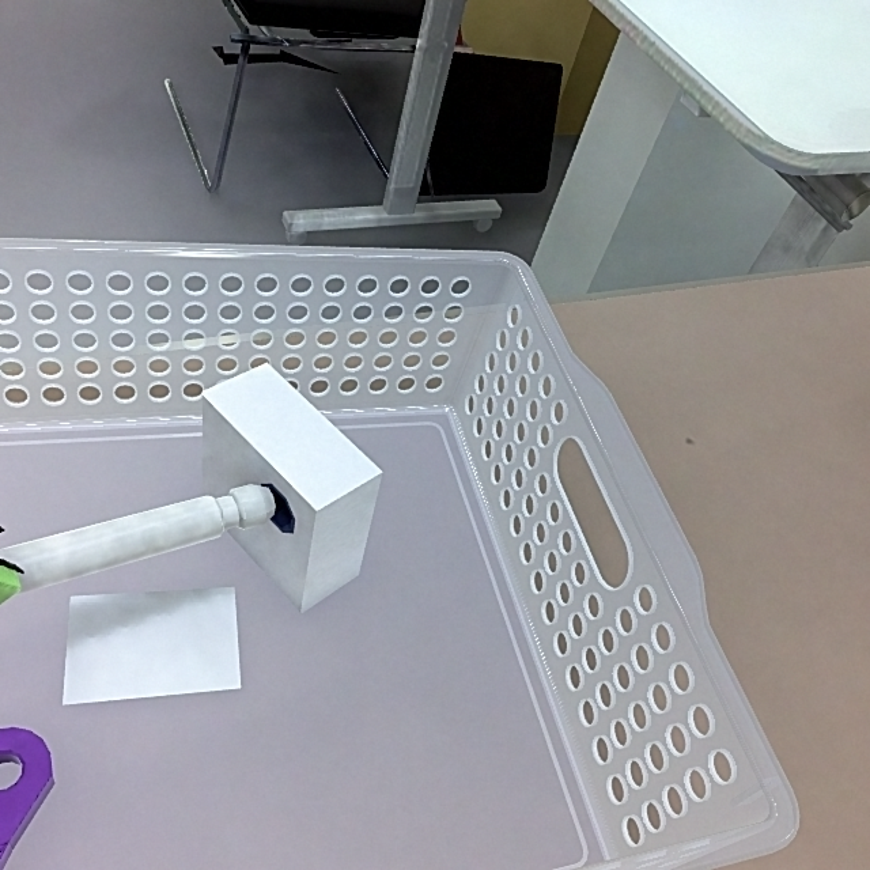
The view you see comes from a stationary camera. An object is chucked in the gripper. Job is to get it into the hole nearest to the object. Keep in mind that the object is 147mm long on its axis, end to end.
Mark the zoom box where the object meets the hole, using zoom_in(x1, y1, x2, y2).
zoom_in(120, 440, 300, 620)
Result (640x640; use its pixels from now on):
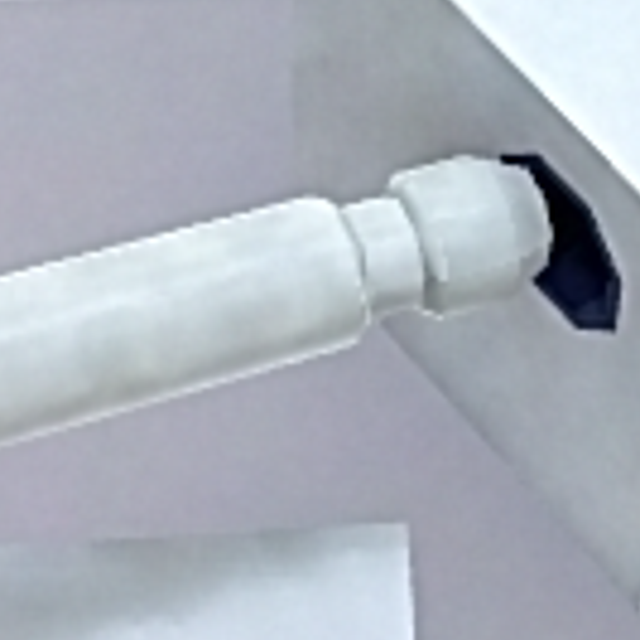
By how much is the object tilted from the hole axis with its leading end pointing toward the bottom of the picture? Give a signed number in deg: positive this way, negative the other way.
13
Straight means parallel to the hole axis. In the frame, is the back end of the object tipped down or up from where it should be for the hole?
up
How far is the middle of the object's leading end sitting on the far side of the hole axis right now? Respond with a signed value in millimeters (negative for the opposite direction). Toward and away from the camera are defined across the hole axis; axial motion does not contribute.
-2.3
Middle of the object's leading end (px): [532, 215]
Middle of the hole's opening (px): [557, 242]
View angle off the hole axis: 66 degrees
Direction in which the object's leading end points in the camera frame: [0.83, -0.21, 0.52]
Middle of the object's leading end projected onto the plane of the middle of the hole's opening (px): [549, 205]
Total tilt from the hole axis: 14 degrees
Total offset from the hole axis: 3.9 mm
